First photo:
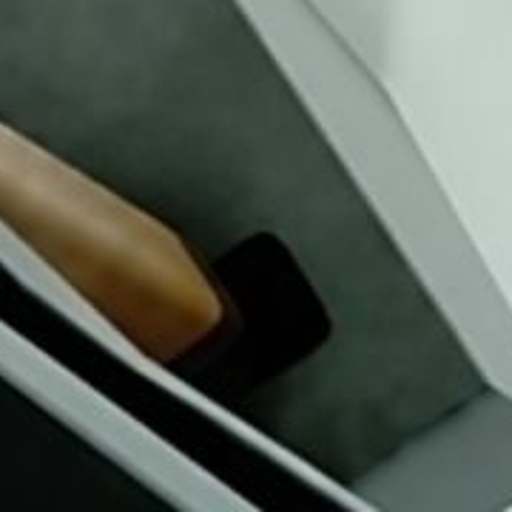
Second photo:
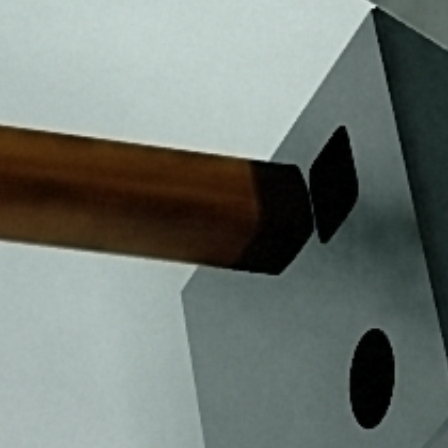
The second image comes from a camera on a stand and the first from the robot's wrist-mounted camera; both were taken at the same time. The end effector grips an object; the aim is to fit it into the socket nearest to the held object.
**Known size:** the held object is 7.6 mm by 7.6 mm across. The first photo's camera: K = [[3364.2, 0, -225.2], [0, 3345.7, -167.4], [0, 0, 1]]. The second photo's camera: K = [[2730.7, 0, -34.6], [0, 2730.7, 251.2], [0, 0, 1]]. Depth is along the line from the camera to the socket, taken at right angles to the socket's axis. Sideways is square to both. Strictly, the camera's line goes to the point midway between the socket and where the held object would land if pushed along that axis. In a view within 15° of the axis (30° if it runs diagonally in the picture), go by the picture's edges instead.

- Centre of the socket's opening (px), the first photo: (249, 313)
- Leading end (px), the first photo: (175, 319)
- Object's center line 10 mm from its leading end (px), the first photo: (118, 288)
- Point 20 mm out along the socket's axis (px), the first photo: (132, 243)
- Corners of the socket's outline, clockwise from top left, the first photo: (162, 297), (270, 222), (339, 331), (229, 406)
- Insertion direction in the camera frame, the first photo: [0.45, 0.32, 0.84]
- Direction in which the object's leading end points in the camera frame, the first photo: [0.43, 0.31, 0.85]
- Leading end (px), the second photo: (296, 221)
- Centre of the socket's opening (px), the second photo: (332, 184)
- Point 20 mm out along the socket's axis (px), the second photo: (112, 159)
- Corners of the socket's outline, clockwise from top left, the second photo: (344, 117), (360, 196), (321, 251), (306, 172)
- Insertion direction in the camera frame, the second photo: [0.95, 0.09, 0.30]
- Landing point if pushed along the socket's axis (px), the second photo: (334, 225)
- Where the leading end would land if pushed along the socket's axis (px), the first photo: (194, 330)

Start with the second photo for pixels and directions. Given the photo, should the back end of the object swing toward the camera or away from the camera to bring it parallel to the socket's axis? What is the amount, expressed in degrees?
1 deg away

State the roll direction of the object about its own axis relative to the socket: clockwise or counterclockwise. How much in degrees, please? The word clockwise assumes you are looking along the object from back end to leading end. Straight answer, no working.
2 deg counterclockwise

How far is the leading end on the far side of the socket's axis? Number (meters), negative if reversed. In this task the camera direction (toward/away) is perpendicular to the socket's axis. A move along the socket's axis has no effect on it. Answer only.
-0.0012

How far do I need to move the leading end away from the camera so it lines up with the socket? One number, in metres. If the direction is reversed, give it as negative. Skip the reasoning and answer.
0.0012

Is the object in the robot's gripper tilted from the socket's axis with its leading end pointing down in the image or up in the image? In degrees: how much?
1 deg down

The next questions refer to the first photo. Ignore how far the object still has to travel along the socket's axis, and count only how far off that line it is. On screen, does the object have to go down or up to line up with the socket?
Up
